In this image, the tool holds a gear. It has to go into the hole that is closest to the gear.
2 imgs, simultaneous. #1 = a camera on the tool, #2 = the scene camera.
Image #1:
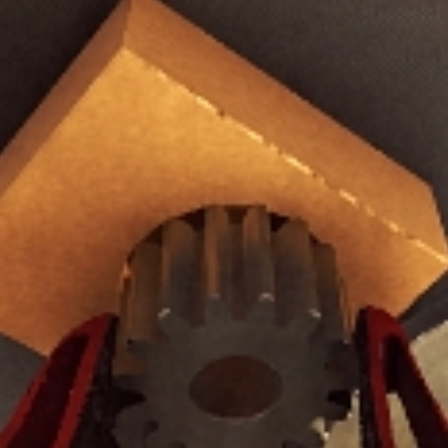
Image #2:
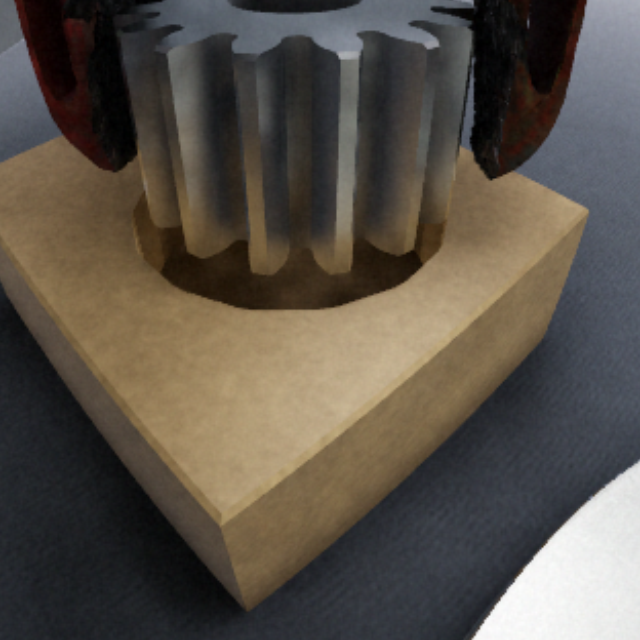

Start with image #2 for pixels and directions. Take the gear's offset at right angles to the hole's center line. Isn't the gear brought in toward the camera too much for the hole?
No
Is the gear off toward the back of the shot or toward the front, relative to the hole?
Toward the back
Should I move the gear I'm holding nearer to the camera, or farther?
I should move it nearer.
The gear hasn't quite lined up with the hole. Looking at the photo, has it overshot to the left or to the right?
It has overshot to the right.
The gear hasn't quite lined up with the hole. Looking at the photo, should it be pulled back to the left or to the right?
It should be pulled back to the left.
